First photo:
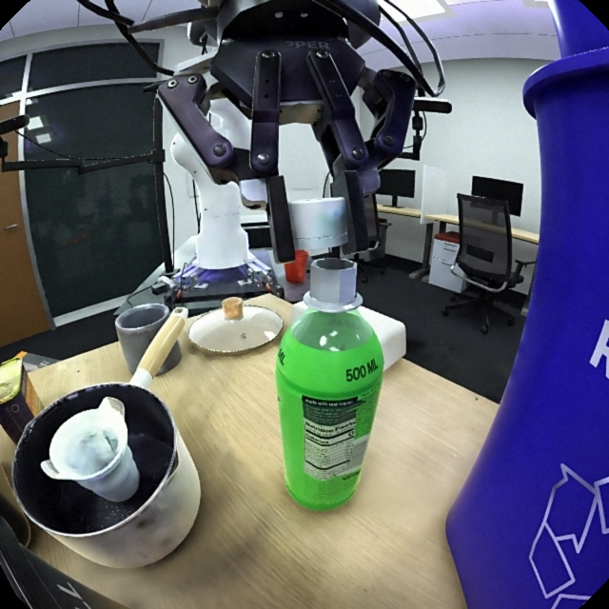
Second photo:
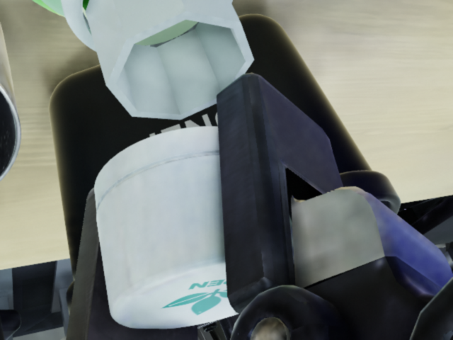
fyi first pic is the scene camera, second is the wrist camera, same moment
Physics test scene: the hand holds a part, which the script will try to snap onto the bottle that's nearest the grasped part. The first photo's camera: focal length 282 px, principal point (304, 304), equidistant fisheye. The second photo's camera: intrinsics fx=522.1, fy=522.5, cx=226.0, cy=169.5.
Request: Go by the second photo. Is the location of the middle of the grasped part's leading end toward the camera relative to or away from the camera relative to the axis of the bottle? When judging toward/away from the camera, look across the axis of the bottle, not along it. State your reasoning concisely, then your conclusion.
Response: The second photo: leading end at (183, 178), bottle at (183, 72)
The first photo: leading end at (316, 243), bottle at (334, 263)
Let g be the gap along the axis, d the offset away from the second photo's camera, and s the offset to the right in the second photo
s ≈ -5.8 mm
In the second photo it looks 16.2 mm out along the axis: 0.76 g + 0.65 d + 0.03 s = 16.2
In the first photo it looks 9.5 mm out along the axis: 0.96 g - 0.26 d - 0.08 s = 9.5
Solving: g = 12.3 mm, d = 10.8 mm
Answer: away

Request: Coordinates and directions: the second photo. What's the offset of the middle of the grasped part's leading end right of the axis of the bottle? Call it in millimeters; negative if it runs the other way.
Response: -5.8

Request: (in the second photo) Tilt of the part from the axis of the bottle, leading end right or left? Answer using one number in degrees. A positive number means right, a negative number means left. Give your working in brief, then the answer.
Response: Leading end at (183, 178)
20 mm back along its center line: (210, 293)
If it were straight, that would be at (221, 289)
The difference has a component of 12.4 px left
At about 6.79 px/mm, that's 12.4 / 6.79 = 1.8 mm
Its back end leans asin(1.8 / 20) = 5° that way, so its leading end points right
Answer: 5
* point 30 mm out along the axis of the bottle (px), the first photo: (335, 205)
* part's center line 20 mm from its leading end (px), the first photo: (312, 201)
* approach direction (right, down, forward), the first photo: [0.00, 0.91, 0.41]
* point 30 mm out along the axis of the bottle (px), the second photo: (246, 235)
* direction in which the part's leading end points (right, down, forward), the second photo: [-0.23, -0.84, 0.48]
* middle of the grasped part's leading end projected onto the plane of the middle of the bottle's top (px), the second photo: (164, 121)
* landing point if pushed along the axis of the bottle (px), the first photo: (316, 268)

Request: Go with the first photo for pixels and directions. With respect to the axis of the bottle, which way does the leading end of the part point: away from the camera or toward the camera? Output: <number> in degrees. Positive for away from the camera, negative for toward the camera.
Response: -1

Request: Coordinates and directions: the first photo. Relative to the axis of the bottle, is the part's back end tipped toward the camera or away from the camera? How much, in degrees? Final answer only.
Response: away, 1°
